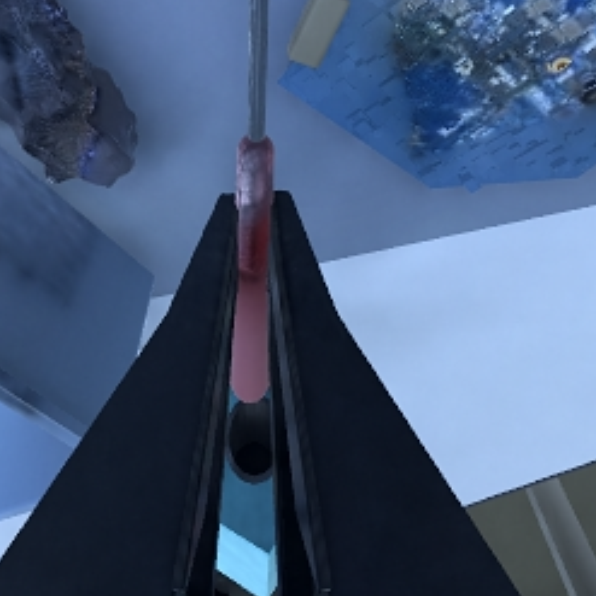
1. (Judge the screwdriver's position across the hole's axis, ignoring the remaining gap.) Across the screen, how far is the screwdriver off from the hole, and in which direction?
2 mm to the left
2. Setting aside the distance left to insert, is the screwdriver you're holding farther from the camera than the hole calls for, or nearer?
Farther
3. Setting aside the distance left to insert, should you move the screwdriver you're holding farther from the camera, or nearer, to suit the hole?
Nearer
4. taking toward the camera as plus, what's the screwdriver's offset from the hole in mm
-2 mm
